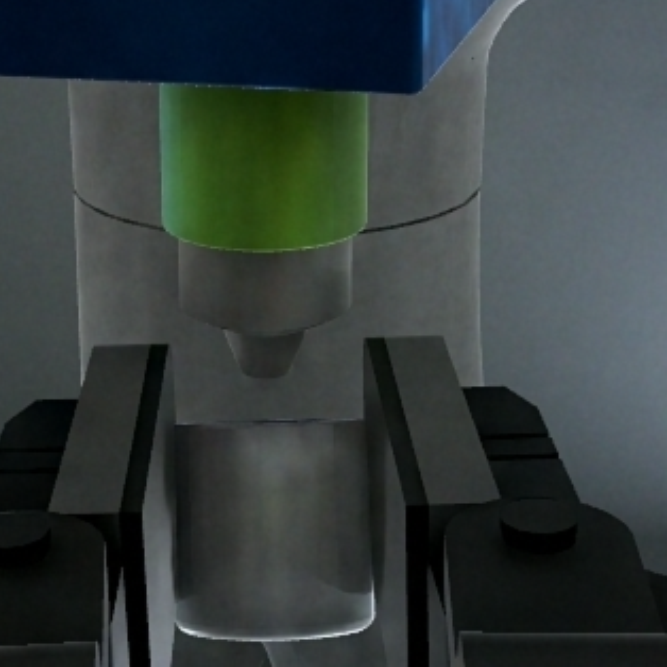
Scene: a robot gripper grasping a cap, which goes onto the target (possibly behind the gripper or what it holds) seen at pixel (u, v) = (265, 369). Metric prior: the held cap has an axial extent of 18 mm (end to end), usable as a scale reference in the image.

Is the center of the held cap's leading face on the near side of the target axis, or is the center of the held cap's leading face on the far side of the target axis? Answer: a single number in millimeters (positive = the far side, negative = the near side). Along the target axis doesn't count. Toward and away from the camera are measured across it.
0.1
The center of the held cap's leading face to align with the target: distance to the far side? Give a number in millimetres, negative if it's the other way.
-0.1
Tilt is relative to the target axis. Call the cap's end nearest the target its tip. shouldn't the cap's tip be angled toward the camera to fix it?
yes
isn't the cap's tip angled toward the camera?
no
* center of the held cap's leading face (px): (268, 421)
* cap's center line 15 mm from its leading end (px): (273, 590)
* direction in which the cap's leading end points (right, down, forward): [-0.03, -0.99, 0.10]
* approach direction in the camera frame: [-0.02, -0.96, -0.28]
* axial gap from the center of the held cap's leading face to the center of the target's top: 5.0 mm
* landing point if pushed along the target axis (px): (267, 369)
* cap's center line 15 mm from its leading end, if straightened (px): (269, 571)
